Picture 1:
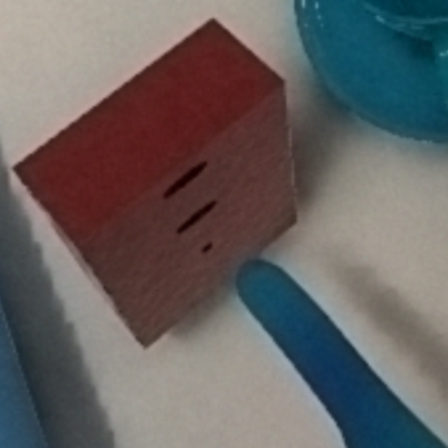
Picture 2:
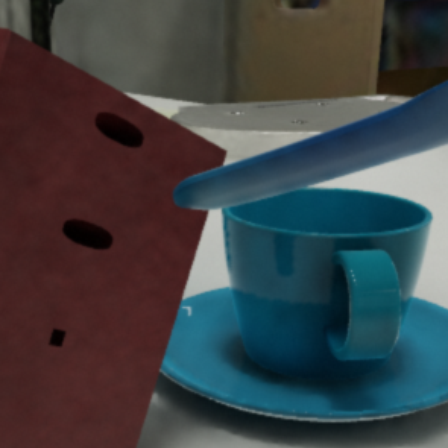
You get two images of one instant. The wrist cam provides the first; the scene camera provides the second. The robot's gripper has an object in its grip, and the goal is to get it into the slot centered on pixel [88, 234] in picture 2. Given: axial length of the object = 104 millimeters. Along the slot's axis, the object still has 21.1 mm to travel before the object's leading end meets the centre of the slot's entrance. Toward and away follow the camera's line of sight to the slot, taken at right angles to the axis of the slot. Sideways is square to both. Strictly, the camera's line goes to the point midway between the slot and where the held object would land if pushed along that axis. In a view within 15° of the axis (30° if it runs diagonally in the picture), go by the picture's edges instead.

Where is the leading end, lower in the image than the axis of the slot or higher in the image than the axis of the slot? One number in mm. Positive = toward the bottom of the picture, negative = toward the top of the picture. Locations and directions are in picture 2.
-10

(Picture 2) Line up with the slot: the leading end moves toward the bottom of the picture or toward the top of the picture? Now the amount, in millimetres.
Down, 10 mm

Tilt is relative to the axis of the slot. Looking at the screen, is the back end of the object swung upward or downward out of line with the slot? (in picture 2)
upward

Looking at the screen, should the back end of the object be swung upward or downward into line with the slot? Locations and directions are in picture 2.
downward

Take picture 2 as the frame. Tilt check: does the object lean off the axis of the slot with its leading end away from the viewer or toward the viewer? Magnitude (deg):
Away, 4°

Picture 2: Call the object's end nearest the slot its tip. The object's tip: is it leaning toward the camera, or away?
away

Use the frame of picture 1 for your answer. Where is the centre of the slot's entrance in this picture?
(197, 216)

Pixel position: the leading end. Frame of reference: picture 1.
(245, 265)

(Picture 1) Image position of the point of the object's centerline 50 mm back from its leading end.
(382, 428)

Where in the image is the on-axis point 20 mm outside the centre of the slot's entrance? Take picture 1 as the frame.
(250, 273)

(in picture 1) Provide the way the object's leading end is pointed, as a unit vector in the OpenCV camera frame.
[-0.45, -0.47, 0.76]

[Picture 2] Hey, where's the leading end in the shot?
(180, 201)

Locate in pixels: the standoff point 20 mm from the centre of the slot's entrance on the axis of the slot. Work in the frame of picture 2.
(164, 255)

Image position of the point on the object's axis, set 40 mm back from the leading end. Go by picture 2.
(386, 138)

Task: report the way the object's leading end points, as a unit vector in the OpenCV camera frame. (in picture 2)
[-0.72, 0.11, 0.68]

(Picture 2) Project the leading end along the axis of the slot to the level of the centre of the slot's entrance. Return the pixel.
(98, 184)

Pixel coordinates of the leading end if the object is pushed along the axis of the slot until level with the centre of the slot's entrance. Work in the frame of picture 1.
(187, 203)
